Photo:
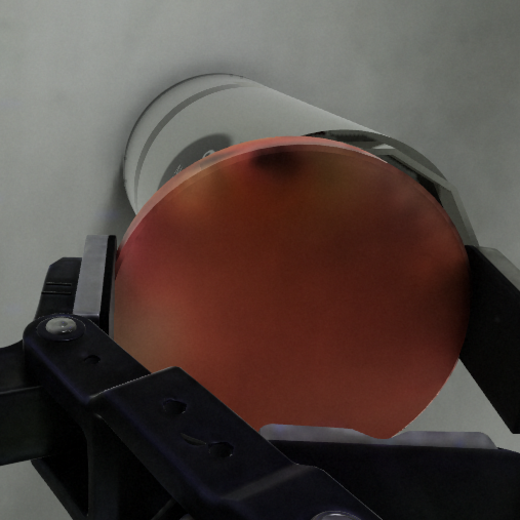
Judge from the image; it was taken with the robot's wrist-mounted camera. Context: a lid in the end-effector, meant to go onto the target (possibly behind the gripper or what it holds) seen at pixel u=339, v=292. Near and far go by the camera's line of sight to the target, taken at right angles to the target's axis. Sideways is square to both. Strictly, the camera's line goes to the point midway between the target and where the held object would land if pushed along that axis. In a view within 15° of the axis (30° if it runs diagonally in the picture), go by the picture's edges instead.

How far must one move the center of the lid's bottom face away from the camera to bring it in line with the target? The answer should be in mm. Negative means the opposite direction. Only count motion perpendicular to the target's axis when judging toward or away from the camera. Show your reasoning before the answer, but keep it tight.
Leading end at (278, 305), target at (339, 292)
Gap along the axis ≈ 6.9 mm
Pushed straight on, it lands at (269, 293)
Its miss has a component of 44.2 px closer to the camera
Scale that way ≈ 3.79 px/mm
Offset = 44.2 / 3.79 = 11.7 mm
Answer: 11.7
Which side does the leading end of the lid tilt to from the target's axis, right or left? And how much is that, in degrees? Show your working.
Leading end at (278, 305)
10 mm back along its center line: (287, 326)
If it were straight, that would be at (293, 325)
The difference has a component of 5.3 px left
At about 4.84 px/mm, that's 5.3 / 4.84 = 1.1 mm
Its rear end leans asin(1.1 / 10) = 6° that way, so its leading end points right
Answer: Right, 6°
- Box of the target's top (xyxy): [195, 147, 480, 418]
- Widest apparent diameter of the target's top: 299 px
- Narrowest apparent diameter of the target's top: 253 px
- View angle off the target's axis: 32°
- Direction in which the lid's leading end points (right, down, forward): [-0.01, -0.39, 0.92]
